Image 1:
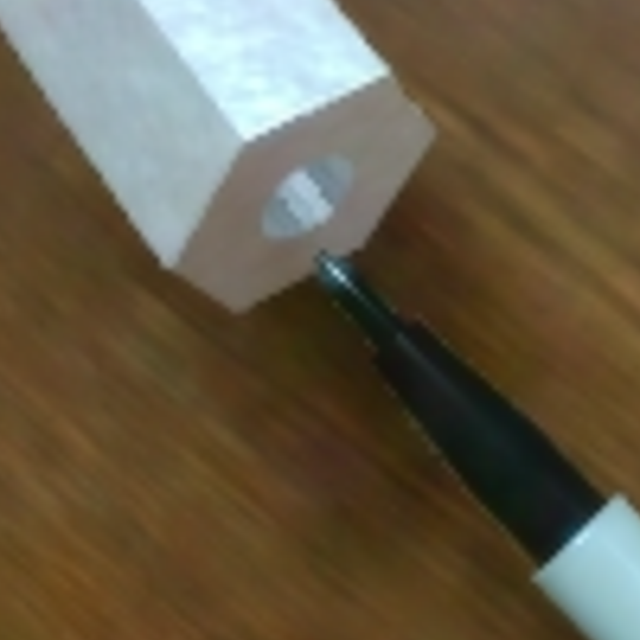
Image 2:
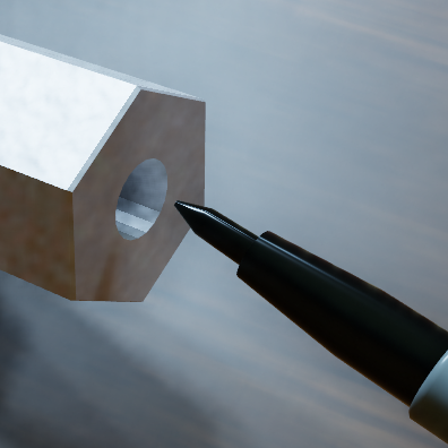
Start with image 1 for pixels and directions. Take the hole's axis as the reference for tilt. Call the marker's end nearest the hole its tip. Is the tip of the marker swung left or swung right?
It's swung left.
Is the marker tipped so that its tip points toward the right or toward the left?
Its tip points toward the left.
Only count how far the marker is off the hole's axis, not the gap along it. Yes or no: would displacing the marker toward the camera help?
No
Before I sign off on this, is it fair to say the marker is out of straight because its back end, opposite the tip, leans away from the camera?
Yes
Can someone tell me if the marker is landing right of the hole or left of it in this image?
It's landing left of it.
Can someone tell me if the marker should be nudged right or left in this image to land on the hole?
It should be nudged right.
